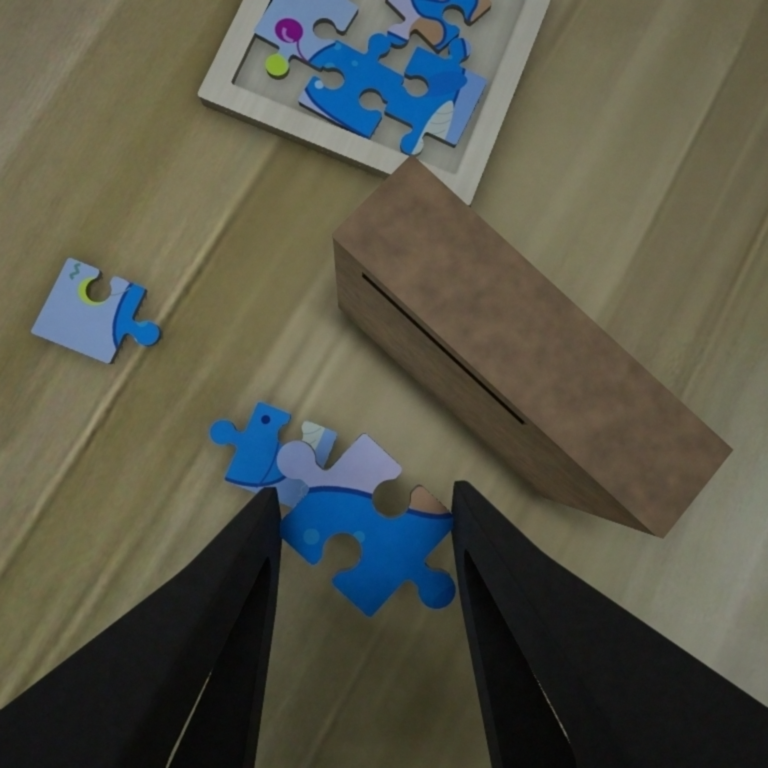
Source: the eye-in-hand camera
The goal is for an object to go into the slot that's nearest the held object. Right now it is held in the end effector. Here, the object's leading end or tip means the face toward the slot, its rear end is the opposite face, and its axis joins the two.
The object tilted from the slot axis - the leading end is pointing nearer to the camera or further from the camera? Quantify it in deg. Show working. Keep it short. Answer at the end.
If it were straight, the object would be seen about 89° from end-on
It's seen about 94° from end-on
Its rear end leans 94 - 89 = 5° further from the camera, so its leading end points nearer to the camera
So: 5° nearer

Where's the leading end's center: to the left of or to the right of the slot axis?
Right

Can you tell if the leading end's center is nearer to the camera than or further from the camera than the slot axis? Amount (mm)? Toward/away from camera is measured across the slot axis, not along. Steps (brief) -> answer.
Leading end at [411, 475], slot at [443, 349]
Gap along the axis ≈ 27.8 mm
Pushed straight in, it lands at [489, 388]
Its miss has a component of 1.0 px nearer to the camera
Scale that way ≈ 1.07 px/mm
Offset = 1.0 / 1.07 = 0.9 mm
So: 0.9 mm nearer

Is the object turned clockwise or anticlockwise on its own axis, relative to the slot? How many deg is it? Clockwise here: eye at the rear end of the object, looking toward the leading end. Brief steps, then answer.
Across its leading end, its midline runs from [364, 431] to [458, 519]
Matched to the slot, that would run from [364, 431] to [459, 520]
So it's rolled about 2° clockwise
So: 2° clockwise
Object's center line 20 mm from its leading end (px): [352, 539]
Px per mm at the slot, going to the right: 4.1
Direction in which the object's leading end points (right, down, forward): [0.68, -0.73, 0.03]
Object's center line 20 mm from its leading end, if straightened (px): [352, 541]
